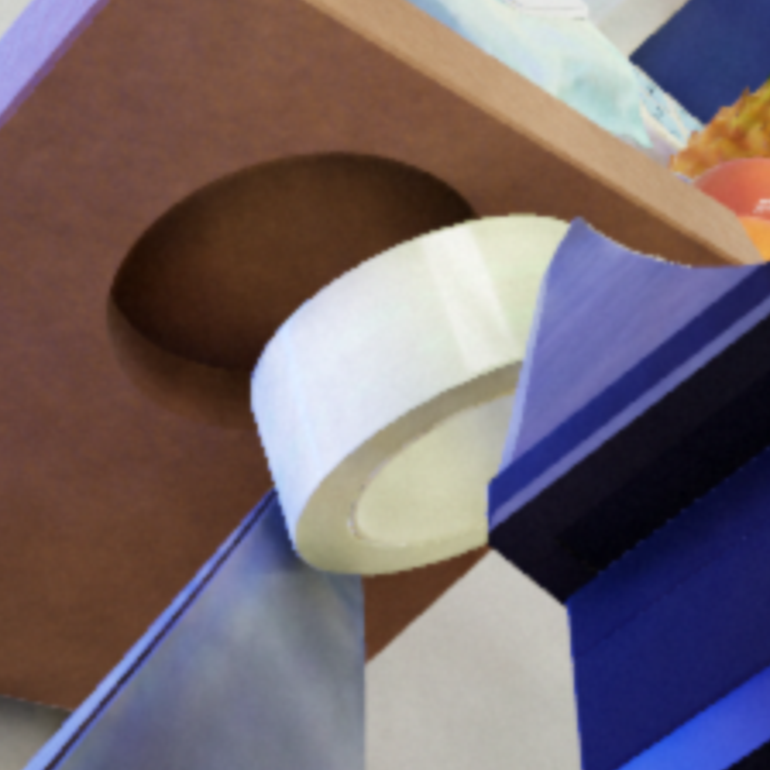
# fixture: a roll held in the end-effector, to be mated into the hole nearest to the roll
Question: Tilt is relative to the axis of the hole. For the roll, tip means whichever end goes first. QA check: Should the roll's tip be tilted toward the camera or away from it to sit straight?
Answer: The tip should be tilted 13° away from the camera.
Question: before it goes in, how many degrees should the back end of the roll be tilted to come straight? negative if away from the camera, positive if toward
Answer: +13°
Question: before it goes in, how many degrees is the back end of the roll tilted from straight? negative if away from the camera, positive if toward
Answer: -13°
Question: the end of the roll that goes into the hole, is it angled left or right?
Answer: left
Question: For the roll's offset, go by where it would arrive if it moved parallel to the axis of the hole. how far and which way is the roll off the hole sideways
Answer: 14.1 mm right
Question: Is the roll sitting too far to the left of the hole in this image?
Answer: No
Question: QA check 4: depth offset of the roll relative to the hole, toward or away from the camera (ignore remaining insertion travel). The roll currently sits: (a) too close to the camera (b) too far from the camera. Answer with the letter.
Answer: a
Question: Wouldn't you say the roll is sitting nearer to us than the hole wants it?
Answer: Yes
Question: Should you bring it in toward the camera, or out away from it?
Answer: Out away from it
